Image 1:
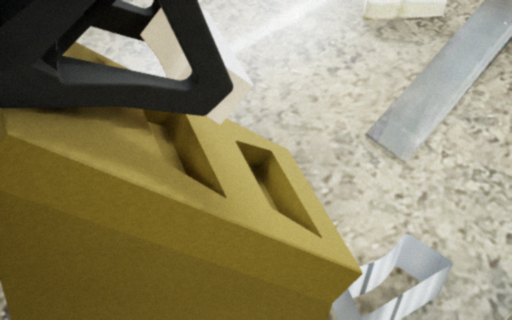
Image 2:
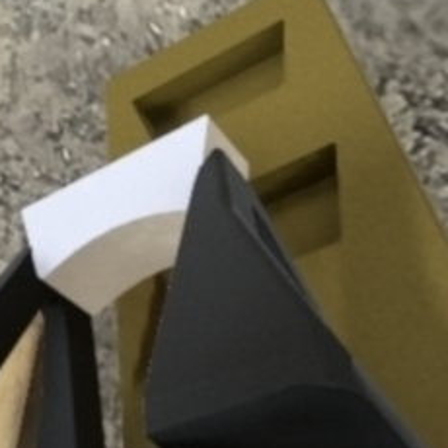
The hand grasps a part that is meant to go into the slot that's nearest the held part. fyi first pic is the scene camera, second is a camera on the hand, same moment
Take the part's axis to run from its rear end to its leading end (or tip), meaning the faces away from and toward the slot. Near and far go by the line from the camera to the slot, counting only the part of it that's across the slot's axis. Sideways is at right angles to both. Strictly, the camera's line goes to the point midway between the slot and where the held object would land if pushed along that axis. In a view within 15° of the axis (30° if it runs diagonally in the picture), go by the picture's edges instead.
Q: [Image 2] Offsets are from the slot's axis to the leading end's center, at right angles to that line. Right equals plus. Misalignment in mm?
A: -16.1 mm
